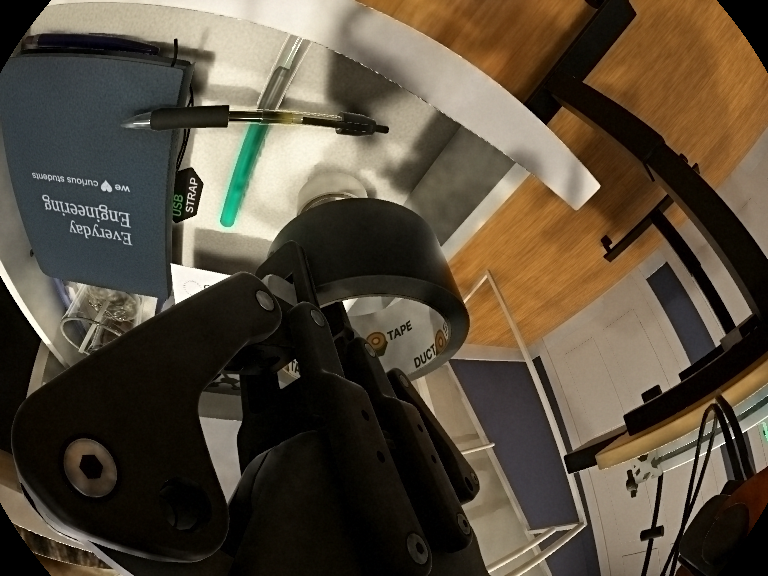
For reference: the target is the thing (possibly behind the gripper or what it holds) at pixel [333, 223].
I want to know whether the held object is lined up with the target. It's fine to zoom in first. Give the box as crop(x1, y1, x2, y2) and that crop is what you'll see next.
crop(250, 90, 530, 370)
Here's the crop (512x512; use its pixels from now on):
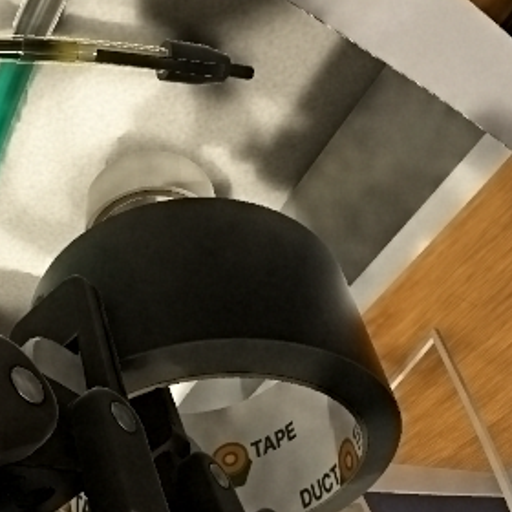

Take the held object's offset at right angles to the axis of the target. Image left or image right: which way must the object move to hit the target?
Image left

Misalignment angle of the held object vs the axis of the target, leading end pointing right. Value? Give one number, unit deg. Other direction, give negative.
1

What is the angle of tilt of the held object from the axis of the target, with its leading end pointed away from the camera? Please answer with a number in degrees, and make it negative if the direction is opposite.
4

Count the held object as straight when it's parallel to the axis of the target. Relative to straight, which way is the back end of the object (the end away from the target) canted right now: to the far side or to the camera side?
Camera side

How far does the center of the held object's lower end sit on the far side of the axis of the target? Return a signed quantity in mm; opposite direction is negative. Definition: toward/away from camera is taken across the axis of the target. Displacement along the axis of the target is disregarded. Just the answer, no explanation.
2.3

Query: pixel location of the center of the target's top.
[152, 243]

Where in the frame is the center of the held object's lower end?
[191, 335]

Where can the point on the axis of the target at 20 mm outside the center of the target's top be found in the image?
[156, 284]

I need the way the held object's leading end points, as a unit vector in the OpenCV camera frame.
[-0.15, -0.75, 0.64]

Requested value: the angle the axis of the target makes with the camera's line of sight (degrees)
41°

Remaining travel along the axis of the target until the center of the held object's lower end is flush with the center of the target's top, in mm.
40.7 mm

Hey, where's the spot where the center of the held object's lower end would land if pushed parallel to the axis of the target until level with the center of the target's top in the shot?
[179, 245]
